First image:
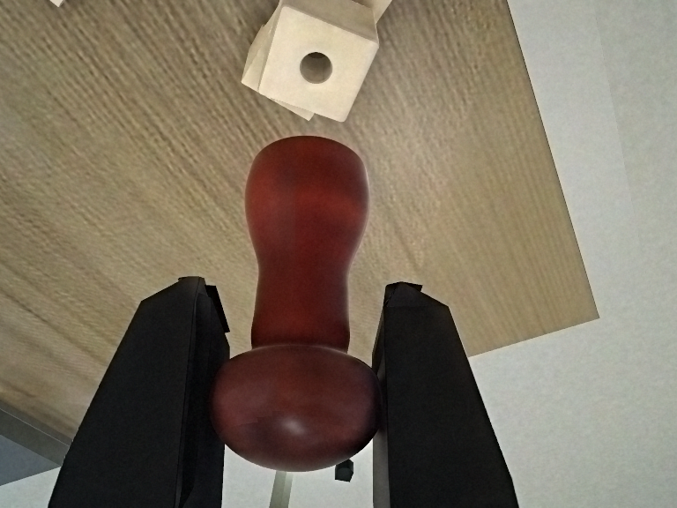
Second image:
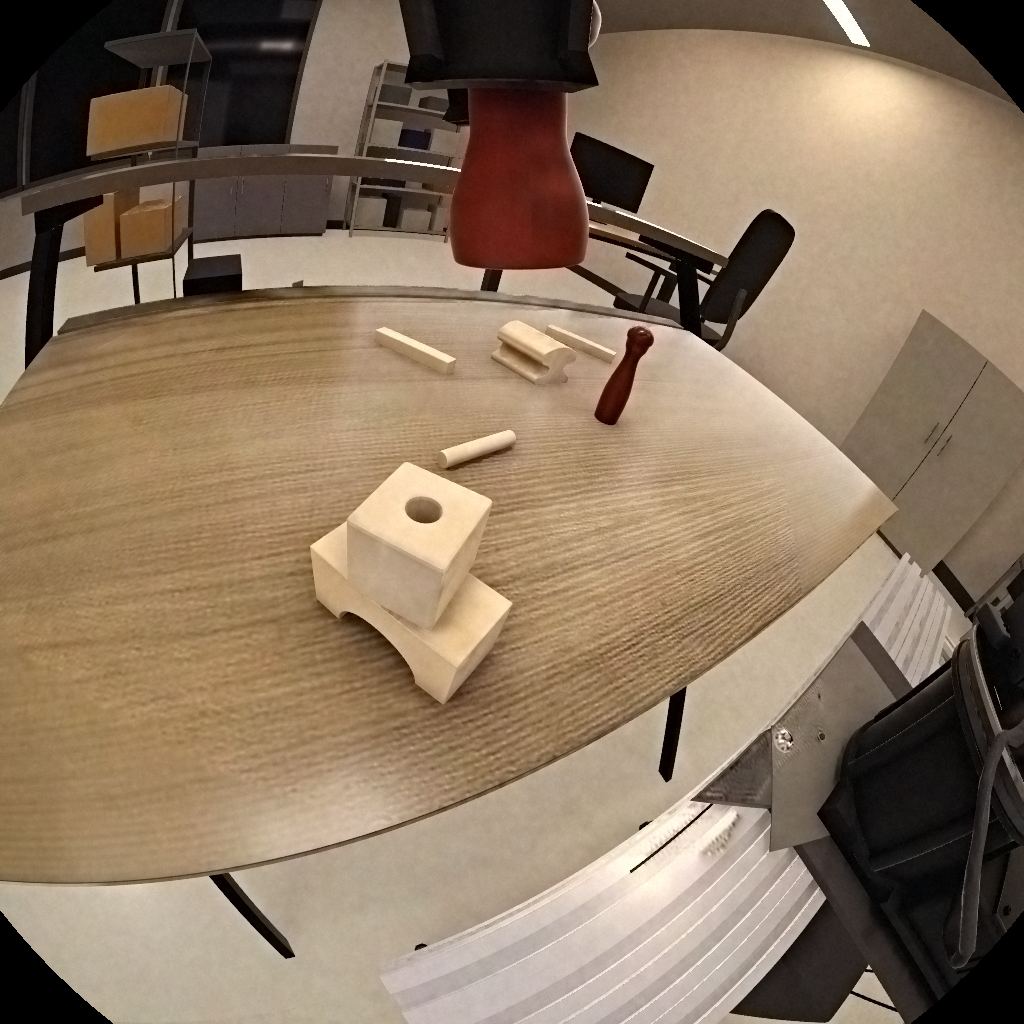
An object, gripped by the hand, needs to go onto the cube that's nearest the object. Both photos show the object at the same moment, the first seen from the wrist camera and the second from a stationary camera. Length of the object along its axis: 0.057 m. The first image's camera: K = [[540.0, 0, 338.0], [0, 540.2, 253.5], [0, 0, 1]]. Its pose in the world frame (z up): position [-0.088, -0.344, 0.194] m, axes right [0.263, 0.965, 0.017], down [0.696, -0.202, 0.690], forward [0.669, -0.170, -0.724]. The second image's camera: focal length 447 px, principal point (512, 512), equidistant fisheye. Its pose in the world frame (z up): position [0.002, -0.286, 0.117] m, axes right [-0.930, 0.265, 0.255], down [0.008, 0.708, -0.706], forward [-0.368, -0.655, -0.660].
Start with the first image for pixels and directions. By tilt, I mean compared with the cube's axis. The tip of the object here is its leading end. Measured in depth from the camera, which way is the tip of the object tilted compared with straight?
Toward the camera
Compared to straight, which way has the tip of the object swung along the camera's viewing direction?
Toward the camera
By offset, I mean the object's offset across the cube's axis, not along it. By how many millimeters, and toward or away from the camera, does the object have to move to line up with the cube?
7.9 mm away from the camera.
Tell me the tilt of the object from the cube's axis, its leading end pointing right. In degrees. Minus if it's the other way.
1
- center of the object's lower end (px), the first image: (309, 174)
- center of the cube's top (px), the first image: (315, 69)
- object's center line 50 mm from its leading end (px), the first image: (296, 421)
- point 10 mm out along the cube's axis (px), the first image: (315, 84)
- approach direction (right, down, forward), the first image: [-0.02, -0.69, 0.72]
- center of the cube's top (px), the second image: (423, 508)
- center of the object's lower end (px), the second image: (519, 259)
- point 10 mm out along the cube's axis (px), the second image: (428, 478)
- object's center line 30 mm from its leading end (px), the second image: (517, 103)
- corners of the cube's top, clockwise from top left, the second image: (343, 518), (406, 457), (495, 498), (445, 571)
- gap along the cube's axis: 0.0655 m
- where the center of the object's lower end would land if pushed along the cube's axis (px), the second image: (453, 512)
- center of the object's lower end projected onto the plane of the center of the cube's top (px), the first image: (314, 43)
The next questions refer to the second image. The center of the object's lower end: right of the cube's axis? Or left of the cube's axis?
right
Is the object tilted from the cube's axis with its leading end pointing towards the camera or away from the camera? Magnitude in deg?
towards, 1°
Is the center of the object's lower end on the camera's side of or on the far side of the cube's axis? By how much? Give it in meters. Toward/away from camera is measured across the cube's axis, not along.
far side, 0.0005 m
